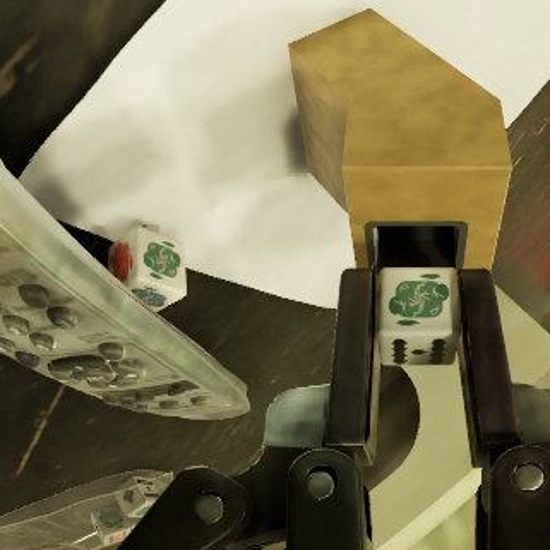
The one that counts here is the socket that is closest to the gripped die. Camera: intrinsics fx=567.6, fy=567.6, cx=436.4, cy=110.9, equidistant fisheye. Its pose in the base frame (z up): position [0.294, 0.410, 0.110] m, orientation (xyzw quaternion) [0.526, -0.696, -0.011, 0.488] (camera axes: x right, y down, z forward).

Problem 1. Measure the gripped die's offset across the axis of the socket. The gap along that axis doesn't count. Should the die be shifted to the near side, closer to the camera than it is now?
No

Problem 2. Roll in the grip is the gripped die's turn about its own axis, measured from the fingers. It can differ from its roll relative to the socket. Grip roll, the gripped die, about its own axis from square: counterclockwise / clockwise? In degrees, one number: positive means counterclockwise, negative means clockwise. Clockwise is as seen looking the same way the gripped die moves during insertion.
-1

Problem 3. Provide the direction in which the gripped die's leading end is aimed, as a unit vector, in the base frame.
[-0.05, -0.64, -0.77]

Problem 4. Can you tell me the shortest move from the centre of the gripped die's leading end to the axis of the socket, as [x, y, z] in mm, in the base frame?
[-6.0, 0.2, 0.0]

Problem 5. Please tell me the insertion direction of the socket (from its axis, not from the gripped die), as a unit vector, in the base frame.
[-0.02, -0.64, -0.77]

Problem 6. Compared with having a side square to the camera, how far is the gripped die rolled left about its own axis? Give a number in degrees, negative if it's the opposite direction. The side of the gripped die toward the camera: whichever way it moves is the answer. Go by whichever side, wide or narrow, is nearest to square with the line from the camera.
-2

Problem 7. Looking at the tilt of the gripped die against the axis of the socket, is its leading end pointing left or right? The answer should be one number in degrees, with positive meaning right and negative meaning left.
0

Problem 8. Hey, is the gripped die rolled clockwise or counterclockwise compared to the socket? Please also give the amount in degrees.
Clockwise, 1 degree

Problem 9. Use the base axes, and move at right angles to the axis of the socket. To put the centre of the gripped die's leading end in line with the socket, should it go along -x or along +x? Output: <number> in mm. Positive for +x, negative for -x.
-6.0

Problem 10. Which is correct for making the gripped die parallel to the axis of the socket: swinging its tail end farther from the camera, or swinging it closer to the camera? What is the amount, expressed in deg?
Farther, 2 degrees
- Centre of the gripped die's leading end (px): (417, 285)
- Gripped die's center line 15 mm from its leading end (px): (419, 347)
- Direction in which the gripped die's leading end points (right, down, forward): [-0.04, -0.66, 0.75]
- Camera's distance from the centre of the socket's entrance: 13.6 cm
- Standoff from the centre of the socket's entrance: 13.0 mm
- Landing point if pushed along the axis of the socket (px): (416, 236)
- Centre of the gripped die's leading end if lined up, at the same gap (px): (417, 298)
